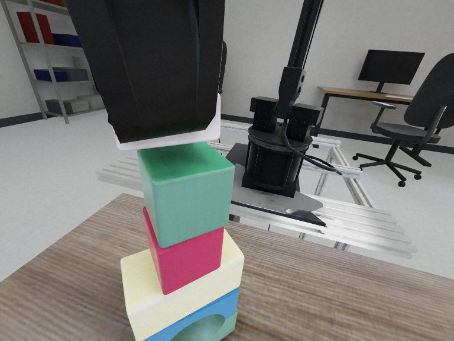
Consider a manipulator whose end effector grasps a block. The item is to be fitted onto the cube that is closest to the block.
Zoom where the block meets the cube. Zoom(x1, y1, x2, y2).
zoom(100, 50, 350, 300)
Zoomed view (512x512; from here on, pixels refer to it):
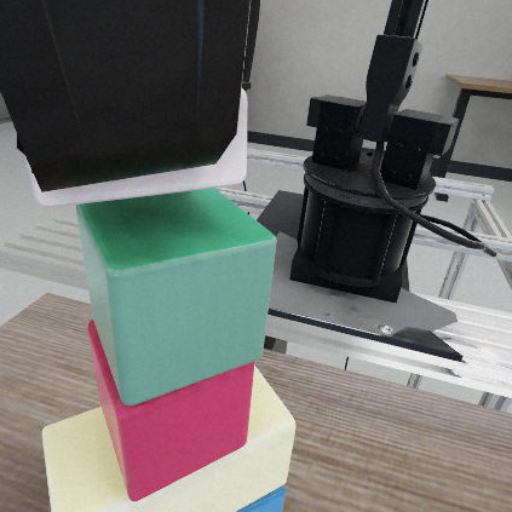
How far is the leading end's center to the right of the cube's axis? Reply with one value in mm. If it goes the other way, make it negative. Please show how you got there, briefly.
Leading end at (131, 176), cube at (172, 216)
Gap along the axis ≈ 7.8 mm
Pushed straight on, it lands at (135, 217)
Its miss has a component of 37.2 px to the left
Scale that way ≈ 5.6 px/mm
Offset = 37.2 / 5.6 = 6.6 mm
So: -6.6
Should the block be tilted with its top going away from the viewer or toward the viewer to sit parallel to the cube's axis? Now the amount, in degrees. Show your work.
If it were straight, the block would be seen about 71° from end-on
It's seen about 77° from end-on
Its top leans 77 - 71 = 6° away from the viewer, so its leading end points toward the viewer
So: 6° toward
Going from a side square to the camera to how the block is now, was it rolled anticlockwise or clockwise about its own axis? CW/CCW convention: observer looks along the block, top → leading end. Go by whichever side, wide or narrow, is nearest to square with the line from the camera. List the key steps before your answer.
Across its leading end, its midline runs from (32, 185) to (213, 168)
Square to the camera, that would run from (34, 181) to (218, 171)
So it's rolled about 12° anticlockwise
So: anticlockwise
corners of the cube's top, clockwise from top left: (73, 198), (212, 182), (282, 237), (106, 273)
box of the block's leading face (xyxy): [29, 155, 248, 211]
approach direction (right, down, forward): [-0.08, 0.88, 0.48]
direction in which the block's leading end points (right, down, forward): [-0.02, 0.92, 0.39]
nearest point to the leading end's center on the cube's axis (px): (171, 176)
